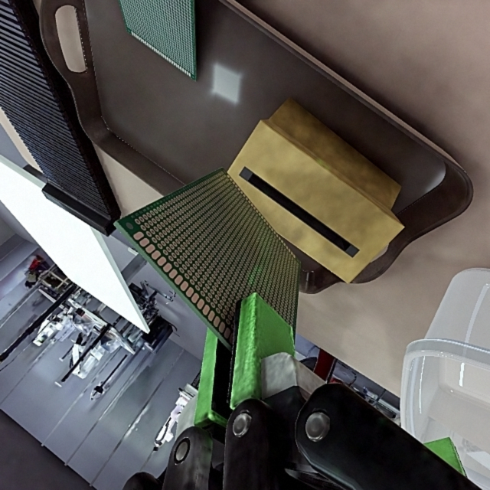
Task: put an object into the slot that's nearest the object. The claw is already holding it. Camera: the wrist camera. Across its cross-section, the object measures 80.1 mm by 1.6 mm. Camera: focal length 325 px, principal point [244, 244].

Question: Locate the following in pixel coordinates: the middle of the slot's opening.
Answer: [299, 212]

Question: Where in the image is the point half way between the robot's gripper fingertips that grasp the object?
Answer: [251, 325]

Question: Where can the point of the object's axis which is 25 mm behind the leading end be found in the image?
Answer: [255, 228]

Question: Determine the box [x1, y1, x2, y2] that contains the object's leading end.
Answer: [220, 166, 300, 263]

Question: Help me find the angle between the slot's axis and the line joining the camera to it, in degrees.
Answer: 16°

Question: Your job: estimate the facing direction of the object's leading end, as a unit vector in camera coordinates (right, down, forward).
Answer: [0.19, -0.35, 0.92]

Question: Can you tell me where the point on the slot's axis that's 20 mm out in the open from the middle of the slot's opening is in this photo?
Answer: [298, 221]

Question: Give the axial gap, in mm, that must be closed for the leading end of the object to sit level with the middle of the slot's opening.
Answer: Unclear at this size: about 17 to 41 mm. A closer look would help.

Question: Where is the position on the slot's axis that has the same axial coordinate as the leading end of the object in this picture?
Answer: [298, 222]

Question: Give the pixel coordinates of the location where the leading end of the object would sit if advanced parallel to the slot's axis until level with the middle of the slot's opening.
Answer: [266, 207]

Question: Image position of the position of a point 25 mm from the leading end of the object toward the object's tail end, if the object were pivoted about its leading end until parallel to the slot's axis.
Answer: [255, 228]

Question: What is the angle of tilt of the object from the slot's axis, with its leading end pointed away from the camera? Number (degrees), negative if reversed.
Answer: +1

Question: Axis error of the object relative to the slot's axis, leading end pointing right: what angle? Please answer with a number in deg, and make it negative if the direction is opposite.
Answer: 0

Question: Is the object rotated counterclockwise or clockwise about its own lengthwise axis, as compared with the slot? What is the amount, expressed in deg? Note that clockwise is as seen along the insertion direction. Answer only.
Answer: clockwise, 15°

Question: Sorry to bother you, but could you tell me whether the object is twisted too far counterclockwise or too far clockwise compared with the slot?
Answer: Clockwise
